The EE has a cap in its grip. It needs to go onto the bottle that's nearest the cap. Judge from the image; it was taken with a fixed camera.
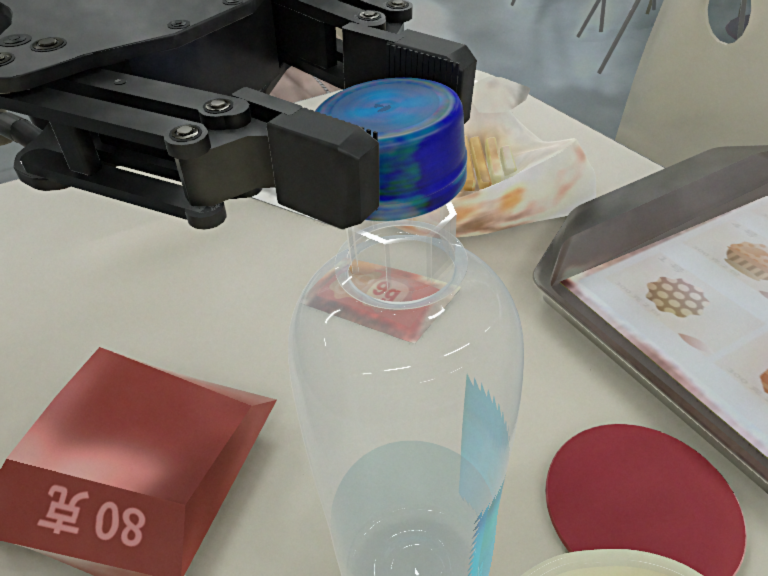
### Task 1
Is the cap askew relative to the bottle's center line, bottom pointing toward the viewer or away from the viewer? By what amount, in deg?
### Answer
1° toward

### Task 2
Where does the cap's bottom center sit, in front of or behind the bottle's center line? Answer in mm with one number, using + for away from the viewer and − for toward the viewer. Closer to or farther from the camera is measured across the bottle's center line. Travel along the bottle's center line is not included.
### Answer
0.0

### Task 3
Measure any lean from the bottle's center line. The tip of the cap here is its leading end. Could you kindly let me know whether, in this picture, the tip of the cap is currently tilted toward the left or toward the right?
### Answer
The tip is tilted toward the right.

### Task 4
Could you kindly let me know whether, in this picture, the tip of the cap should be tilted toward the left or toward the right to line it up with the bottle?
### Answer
The tip should be tilted toward the left.
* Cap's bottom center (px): x=394, y=180
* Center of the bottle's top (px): x=398, y=208
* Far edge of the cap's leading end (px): x=392, y=145
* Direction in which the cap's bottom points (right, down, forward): [0.12, 0.74, 0.66]
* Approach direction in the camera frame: [0.05, 0.73, 0.68]
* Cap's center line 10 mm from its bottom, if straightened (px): x=392, y=139
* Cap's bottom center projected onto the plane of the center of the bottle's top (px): x=395, y=208
